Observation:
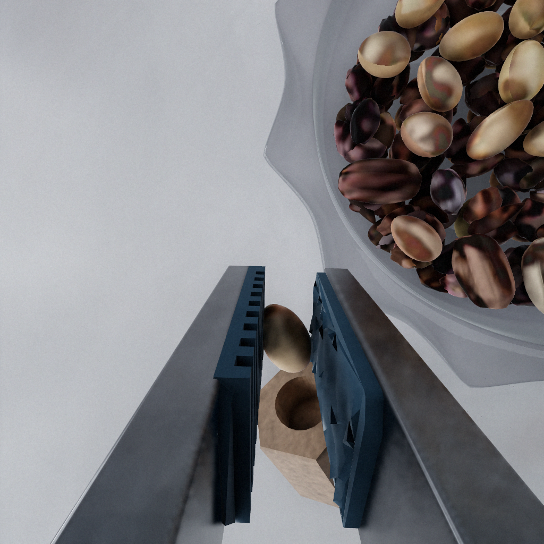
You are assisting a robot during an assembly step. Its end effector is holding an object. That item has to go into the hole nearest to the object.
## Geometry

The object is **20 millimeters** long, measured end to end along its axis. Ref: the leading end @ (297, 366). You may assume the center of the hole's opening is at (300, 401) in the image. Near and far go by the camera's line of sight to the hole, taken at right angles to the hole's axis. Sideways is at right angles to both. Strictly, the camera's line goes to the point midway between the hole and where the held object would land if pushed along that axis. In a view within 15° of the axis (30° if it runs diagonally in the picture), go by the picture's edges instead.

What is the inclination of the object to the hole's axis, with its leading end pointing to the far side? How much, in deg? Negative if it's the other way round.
-7

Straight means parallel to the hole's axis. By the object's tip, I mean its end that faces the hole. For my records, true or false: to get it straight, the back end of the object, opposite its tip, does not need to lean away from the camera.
True

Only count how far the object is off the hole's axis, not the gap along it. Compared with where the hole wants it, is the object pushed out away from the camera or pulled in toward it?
Pulled in

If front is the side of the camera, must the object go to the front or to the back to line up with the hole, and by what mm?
To the back, 2.4 mm.

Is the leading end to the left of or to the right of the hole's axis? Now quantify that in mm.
4.2 mm right

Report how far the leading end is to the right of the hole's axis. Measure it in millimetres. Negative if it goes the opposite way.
4.2
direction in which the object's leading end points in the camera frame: [0.37, 0.85, 0.37]
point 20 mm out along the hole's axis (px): (276, 360)
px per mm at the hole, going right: 3.3

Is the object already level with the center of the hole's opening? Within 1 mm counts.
no
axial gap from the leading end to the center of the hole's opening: 16.2 mm
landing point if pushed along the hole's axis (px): (316, 400)
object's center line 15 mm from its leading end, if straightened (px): (277, 329)
